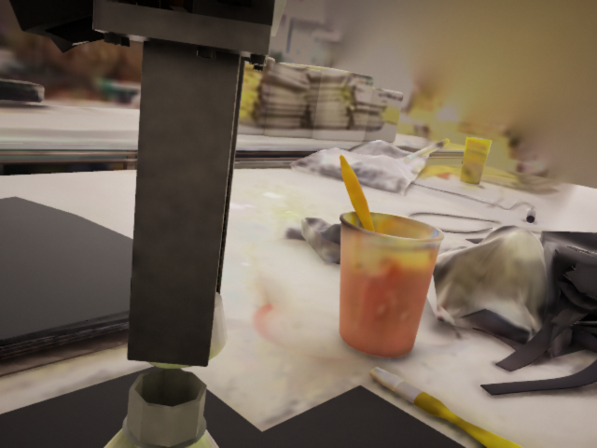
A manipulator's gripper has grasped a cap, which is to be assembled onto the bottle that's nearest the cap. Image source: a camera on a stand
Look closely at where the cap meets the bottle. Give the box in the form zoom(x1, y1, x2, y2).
zoom(90, 260, 260, 430)
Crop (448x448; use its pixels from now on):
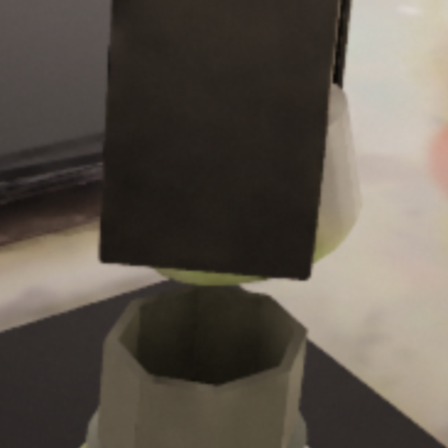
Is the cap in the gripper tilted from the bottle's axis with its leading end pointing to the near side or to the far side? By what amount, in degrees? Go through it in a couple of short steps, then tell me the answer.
Leading end at [249, 233]
10 mm back along its center line: [241, 160]
If it were straight, that would be at [257, 161]
The difference has a component of 1.2 px to the far side
At about 3.49 px/mm, that's 1.2 / 3.49 = 0.3 mm
Its upper end leans asin(0.3 / 10) = 2° that way, so its leading end points to the near side
=> Near side, 2 deg
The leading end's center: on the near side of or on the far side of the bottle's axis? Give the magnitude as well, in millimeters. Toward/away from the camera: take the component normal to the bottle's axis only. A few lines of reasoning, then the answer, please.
Leading end at [249, 233], bottle at [209, 335]
Gap along the axis ≈ 6.0 mm
Pushed straight on, it lands at [245, 276]
Its miss has a component of 60.6 px to the far side
Scale that way ≈ 4.35 px/mm
Offset = 60.6 / 4.35 = 13.9 mm
=> Far side, 13.9 mm
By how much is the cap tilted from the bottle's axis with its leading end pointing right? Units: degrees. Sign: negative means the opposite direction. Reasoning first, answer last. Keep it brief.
Leading end at [249, 233]
10 mm back along its center line: [241, 160]
If it were straight, that would be at [257, 161]
The difference has a component of 16.3 px left
At about 8.11 px/mm, that's 16.3 / 8.11 = 2.0 mm
Its upper end leans asin(2.0 / 10) = 12° that way, so its leading end points right
=> 12
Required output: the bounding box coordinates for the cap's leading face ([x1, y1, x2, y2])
[136, 185, 359, 289]
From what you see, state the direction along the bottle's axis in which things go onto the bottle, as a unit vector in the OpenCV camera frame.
[-0.14, 0.96, 0.24]
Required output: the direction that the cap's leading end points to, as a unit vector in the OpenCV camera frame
[0.06, 0.97, 0.24]
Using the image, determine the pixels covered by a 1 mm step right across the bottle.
8.6
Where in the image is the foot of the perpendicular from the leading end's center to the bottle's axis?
[213, 289]
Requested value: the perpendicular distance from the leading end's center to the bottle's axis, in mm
14.4 mm
